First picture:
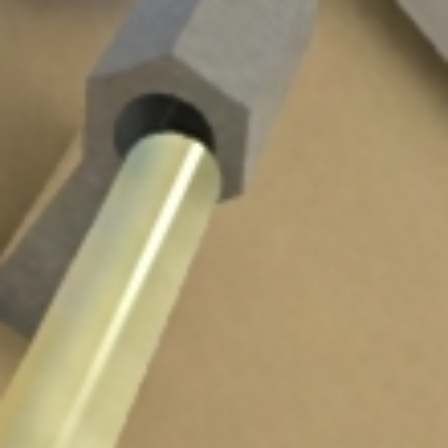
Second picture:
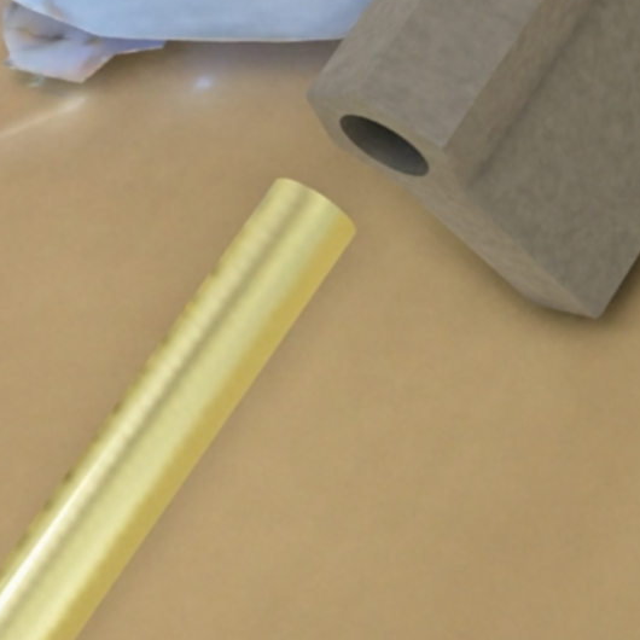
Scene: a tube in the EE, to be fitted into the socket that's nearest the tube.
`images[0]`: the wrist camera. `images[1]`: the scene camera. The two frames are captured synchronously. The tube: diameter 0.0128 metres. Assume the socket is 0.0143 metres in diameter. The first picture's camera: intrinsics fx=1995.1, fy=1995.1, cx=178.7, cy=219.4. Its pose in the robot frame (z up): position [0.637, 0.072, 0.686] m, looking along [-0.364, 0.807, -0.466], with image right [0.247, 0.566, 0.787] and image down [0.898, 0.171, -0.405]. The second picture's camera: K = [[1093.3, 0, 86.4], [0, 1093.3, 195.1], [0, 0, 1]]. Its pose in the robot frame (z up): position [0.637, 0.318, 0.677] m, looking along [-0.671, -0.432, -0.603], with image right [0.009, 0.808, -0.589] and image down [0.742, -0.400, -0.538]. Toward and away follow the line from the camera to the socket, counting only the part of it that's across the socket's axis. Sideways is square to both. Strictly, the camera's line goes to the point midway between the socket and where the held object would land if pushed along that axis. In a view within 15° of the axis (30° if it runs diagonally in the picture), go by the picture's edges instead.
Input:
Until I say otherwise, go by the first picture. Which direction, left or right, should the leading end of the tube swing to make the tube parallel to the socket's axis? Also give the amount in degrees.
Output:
Right, 1°
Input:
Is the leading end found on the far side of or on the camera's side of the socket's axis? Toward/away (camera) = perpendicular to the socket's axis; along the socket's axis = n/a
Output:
Camera's side
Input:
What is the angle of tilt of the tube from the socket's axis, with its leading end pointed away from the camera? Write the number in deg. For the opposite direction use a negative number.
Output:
1
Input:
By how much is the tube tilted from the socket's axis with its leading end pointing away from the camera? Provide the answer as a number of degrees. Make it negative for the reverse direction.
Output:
1
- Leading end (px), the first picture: (172, 177)
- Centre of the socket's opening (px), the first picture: (163, 140)
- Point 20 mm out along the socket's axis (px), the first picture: (124, 212)
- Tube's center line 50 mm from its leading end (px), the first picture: (70, 396)
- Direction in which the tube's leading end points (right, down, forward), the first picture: [0.22, -0.49, 0.85]
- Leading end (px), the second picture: (315, 207)
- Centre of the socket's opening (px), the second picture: (383, 145)
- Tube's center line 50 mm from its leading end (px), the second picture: (99, 514)
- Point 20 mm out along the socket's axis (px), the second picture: (305, 260)
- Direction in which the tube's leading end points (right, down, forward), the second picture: [0.59, -0.79, 0.17]
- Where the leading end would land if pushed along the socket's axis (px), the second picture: (371, 125)
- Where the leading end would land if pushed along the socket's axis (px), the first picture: (198, 127)
